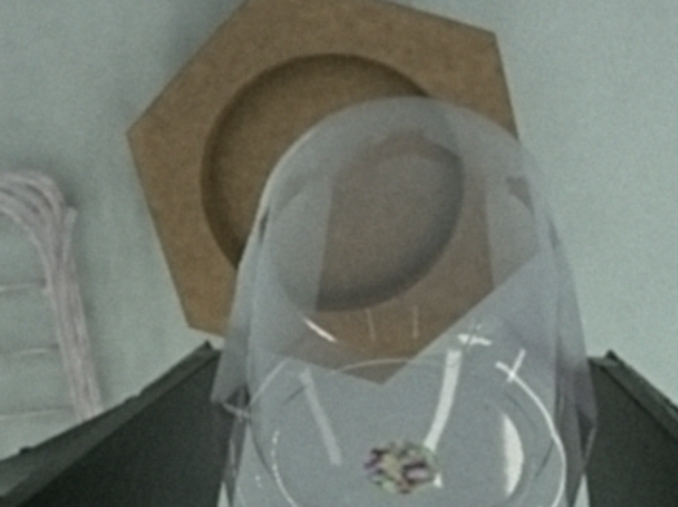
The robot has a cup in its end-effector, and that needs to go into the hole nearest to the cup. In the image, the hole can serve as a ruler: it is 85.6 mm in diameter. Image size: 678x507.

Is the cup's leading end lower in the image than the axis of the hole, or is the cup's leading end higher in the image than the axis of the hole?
Lower
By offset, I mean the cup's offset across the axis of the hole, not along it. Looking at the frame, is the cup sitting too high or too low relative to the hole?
Too low
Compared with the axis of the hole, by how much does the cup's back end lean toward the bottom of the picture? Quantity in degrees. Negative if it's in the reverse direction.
+13
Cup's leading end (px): (408, 240)
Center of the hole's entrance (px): (328, 185)
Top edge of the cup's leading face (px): (409, 95)
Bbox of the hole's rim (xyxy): [199, 52, 463, 312]
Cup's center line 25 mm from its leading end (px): (406, 285)
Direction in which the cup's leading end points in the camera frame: [0.06, -0.61, 0.79]
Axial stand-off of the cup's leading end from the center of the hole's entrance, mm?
Hard to tell from nearly end-on: roughly 15 to 38 mm. A side view would settle it.
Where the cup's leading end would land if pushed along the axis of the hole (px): (412, 215)
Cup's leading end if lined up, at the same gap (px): (310, 205)
